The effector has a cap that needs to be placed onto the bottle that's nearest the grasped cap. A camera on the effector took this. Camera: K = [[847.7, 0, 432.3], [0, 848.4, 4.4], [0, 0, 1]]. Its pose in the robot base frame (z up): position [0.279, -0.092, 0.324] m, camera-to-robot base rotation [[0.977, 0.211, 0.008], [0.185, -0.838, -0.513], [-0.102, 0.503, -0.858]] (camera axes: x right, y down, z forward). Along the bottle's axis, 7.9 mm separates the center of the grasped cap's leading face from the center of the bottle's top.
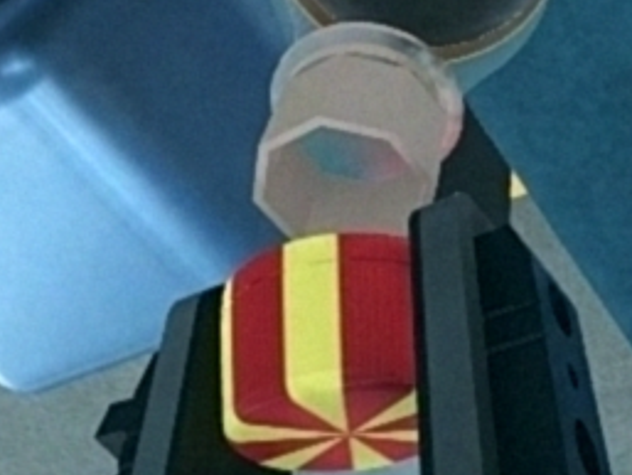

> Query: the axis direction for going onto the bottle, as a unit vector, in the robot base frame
[0.00, 0.00, -1.00]

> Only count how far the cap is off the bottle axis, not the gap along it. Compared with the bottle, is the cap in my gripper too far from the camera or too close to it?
It's too far from the camera.

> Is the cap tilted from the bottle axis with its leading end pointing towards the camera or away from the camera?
towards

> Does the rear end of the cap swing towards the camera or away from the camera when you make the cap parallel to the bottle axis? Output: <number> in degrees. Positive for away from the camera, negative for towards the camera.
-11

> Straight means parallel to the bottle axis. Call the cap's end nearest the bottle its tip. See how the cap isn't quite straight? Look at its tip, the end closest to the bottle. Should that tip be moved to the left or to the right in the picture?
Right

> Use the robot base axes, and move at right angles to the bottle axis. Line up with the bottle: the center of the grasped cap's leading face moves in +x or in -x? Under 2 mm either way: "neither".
-x

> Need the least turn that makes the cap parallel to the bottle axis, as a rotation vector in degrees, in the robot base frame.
[-12, -14, 0]

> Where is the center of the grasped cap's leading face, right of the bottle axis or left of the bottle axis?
right
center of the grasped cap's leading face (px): (344, 293)
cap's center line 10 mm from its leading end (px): (346, 367)
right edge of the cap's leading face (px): (457, 293)
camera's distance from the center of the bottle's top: 11.9 cm
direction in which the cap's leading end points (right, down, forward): [-0.10, -0.70, 0.71]
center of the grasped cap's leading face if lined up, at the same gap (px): (331, 235)
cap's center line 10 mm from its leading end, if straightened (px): (328, 357)
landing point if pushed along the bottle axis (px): (354, 249)
